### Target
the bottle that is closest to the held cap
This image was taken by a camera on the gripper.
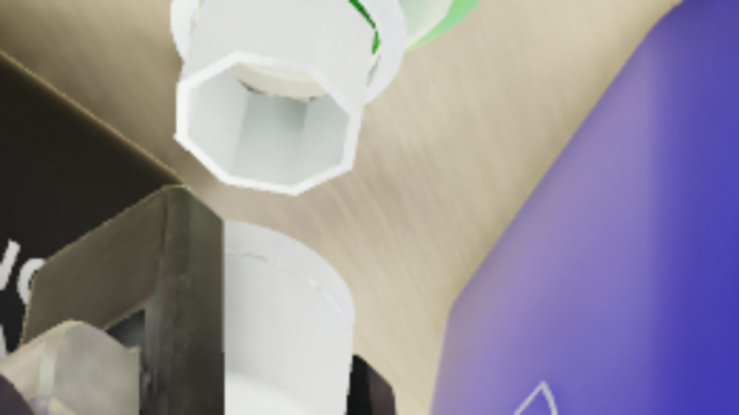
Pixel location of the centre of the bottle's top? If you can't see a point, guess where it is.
[266, 126]

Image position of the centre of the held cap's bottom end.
[227, 303]

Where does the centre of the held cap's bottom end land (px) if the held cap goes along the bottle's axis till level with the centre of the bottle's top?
[260, 154]

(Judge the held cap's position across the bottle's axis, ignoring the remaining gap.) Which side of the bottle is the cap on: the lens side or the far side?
the far side

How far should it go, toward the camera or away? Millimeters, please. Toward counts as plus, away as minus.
+5.2 mm

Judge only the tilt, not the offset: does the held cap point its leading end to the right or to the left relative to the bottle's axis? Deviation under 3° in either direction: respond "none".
none
